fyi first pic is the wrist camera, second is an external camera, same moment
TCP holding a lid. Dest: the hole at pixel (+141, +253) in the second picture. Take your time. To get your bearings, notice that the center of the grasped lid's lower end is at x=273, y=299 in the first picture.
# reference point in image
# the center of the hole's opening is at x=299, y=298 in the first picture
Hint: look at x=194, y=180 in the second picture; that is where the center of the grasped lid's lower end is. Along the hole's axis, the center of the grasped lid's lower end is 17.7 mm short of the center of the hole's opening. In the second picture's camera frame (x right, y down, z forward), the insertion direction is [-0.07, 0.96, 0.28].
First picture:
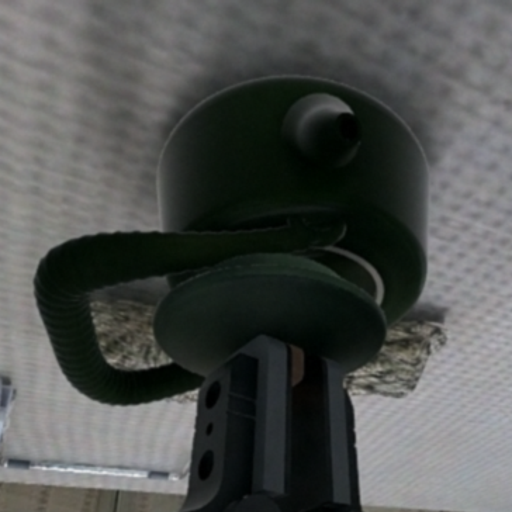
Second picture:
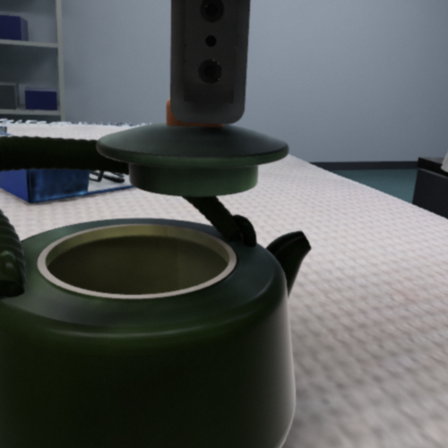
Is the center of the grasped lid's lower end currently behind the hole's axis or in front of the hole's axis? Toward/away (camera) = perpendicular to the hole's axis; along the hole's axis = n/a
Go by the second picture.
Behind
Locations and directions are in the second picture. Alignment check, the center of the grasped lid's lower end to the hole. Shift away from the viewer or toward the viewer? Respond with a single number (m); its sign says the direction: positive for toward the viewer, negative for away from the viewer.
0.021
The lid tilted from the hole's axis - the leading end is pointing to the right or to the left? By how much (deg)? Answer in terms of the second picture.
Right, 1.7°
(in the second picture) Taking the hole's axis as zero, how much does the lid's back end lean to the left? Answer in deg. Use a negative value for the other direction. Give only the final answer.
1.7
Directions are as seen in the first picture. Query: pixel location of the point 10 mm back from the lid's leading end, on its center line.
x=273, y=330
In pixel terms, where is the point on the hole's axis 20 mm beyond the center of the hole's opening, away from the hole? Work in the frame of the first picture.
x=300, y=350
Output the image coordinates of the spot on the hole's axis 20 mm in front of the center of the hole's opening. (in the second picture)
x=141, y=188
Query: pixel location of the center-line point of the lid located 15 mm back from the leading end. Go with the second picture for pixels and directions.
x=194, y=135
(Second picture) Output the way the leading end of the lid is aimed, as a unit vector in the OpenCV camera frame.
[-0.04, 0.96, 0.28]
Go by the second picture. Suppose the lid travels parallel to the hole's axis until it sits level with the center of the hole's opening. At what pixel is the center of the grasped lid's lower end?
x=192, y=230
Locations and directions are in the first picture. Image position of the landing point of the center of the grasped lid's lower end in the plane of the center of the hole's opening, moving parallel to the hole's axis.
x=274, y=249
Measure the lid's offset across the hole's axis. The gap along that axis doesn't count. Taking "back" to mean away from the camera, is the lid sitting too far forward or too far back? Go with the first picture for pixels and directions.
too far forward
